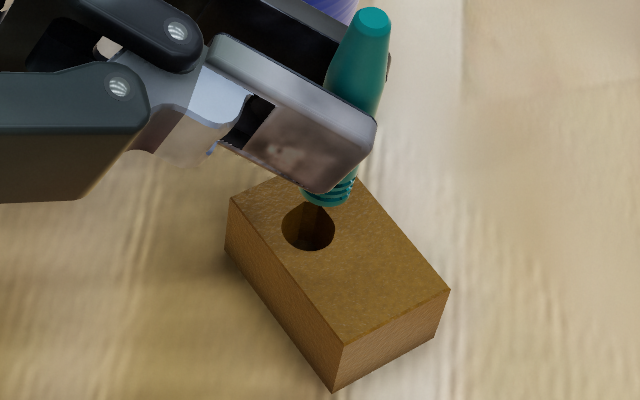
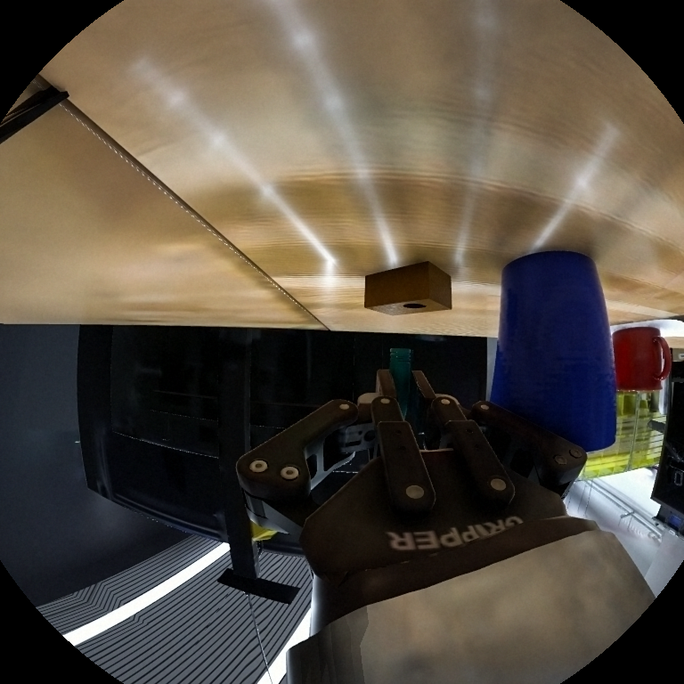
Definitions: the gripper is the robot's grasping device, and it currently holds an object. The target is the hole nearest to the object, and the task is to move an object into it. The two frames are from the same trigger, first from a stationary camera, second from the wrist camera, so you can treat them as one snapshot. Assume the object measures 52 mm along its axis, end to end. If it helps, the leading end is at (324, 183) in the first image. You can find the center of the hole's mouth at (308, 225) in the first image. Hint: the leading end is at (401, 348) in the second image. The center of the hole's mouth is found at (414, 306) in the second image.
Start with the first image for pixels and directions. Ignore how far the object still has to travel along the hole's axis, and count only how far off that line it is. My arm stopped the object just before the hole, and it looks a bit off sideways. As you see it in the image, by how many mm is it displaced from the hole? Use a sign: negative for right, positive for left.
-1.7 mm
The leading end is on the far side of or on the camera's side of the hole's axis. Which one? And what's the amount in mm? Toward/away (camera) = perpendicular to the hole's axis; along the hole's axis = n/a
7.2 mm to the camera's side
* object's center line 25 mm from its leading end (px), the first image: (346, 109)
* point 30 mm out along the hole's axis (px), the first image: (324, 144)
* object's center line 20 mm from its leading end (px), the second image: (399, 382)
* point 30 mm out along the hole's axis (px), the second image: (413, 355)
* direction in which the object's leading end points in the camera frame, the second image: [0.05, -1.00, 0.03]
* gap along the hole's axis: 25.8 mm
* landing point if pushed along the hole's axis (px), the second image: (402, 306)
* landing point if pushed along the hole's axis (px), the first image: (311, 251)
